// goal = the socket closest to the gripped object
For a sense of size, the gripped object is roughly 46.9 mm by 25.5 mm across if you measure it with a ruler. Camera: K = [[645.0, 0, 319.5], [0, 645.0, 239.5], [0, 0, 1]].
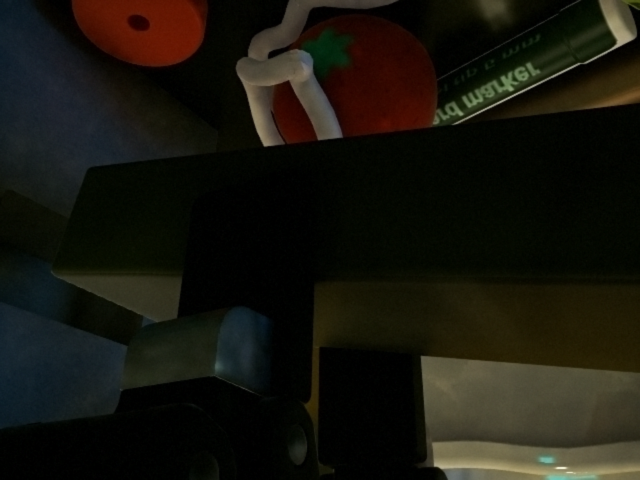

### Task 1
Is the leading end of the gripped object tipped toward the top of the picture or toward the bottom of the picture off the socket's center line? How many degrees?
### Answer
up, 11°

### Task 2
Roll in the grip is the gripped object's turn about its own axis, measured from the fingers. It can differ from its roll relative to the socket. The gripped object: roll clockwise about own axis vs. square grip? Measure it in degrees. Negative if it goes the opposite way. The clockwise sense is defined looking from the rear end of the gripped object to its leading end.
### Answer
-1

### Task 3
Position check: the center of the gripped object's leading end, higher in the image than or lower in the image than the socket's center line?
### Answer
lower

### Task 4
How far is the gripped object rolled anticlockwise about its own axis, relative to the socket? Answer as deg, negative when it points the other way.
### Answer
0

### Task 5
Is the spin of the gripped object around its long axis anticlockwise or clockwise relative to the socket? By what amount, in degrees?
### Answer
0°

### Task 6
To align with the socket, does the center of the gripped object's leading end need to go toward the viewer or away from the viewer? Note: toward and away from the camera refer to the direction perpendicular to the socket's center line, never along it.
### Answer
away

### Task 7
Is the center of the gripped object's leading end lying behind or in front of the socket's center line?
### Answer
in front

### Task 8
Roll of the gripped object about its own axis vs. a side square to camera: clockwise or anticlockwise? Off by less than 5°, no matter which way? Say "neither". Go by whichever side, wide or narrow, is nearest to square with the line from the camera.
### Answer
clockwise

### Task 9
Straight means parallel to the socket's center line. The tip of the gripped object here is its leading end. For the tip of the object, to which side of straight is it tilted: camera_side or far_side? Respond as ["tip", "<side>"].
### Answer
["tip", "far_side"]
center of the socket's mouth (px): [76, 273]
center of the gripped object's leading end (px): [143, 259]
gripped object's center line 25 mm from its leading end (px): [224, 259]
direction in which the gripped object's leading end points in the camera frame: [-0.85, 0.02, 0.52]
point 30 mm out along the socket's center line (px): [154, 250]
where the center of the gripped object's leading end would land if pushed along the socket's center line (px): [60, 283]
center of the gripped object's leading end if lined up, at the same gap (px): [158, 249]
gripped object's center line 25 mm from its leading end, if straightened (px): [222, 236]
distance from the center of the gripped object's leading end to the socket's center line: 5.9 mm
